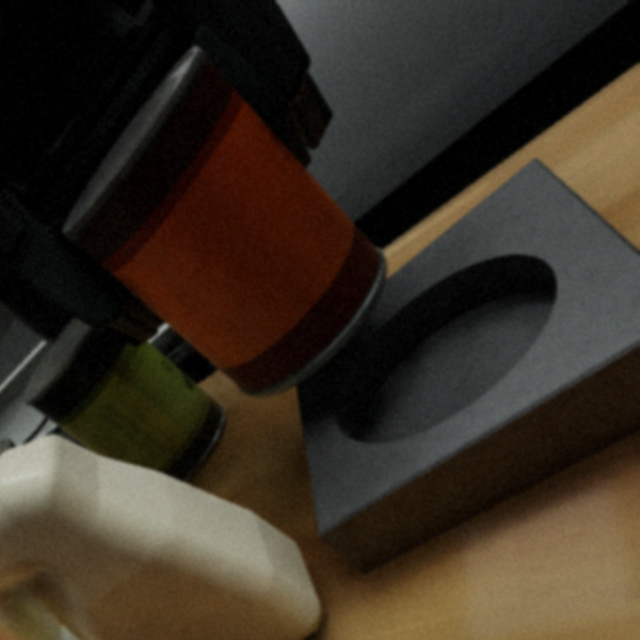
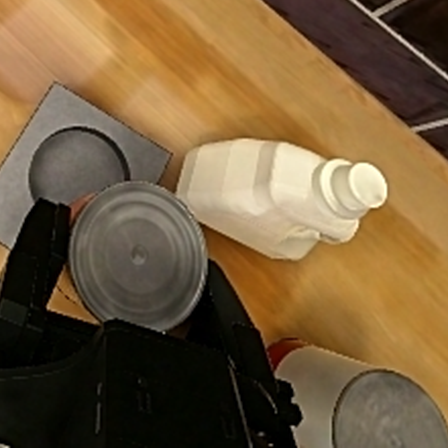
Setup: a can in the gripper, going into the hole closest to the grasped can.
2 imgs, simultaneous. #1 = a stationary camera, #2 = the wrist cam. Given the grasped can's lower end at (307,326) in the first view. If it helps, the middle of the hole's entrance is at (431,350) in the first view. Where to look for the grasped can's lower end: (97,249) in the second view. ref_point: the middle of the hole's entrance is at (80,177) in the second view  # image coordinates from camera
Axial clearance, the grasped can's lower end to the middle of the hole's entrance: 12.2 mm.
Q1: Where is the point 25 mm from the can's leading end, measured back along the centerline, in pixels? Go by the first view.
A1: (238,257)
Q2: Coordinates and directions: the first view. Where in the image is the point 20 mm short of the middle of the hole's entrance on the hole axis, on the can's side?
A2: (374,287)
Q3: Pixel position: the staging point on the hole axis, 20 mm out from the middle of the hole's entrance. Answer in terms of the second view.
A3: (88,172)
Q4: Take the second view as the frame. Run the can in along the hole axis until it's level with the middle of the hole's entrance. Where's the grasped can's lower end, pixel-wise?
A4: (91,249)
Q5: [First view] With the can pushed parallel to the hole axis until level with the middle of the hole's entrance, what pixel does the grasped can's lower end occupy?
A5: (338,357)
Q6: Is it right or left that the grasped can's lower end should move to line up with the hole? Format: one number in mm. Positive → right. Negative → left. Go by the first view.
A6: 14.5
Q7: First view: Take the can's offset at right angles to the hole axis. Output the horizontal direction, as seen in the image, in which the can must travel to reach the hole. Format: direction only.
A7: right
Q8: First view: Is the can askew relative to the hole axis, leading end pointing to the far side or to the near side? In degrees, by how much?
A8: 0.4 degrees to the far side
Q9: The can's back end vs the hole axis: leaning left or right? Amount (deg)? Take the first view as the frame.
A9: 0.3 degrees left
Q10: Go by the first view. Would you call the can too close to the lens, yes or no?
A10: No
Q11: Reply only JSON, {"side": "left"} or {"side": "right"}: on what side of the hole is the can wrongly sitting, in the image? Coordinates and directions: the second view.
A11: {"side": "right"}
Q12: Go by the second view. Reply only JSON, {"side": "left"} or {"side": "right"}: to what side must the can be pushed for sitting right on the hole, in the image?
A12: {"side": "left"}
